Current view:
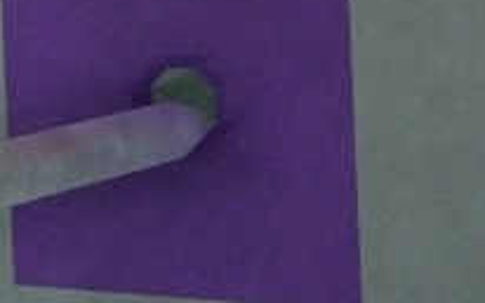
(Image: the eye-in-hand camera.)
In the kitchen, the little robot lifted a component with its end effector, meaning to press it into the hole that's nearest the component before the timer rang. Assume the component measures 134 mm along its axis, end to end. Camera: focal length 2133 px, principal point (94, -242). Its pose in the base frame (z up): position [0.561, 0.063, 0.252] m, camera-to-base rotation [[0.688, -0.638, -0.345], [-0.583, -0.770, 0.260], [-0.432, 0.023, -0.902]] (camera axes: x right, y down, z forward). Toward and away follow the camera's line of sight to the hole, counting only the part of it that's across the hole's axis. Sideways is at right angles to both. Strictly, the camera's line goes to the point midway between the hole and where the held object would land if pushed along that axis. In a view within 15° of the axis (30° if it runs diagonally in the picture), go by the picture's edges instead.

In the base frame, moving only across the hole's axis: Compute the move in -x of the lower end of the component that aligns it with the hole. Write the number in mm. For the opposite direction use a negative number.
2

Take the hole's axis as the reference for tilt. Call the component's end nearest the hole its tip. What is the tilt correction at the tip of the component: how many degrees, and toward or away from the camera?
9.7° away from the camera

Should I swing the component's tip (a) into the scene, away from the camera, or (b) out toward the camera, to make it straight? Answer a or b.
a

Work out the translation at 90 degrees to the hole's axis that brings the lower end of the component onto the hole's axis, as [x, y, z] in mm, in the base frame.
[-1.8, 2.5, 0.0]

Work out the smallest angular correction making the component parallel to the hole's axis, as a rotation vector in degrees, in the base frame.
[8, 8, 0]

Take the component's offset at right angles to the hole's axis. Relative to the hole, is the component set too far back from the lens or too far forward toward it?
Too far forward toward the lens, 2 mm.

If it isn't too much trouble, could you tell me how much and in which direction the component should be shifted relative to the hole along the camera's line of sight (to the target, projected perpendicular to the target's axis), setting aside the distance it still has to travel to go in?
2 mm away from the camera

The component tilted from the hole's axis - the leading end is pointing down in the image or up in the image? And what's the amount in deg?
5.6° down

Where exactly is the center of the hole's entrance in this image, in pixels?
(173, 109)

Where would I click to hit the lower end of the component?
(197, 123)

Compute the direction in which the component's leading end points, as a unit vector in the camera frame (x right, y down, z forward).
[0.60, -0.01, 0.80]

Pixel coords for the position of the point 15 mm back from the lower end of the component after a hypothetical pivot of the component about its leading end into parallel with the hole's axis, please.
(126, 156)

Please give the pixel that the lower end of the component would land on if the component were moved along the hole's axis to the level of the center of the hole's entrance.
(203, 120)
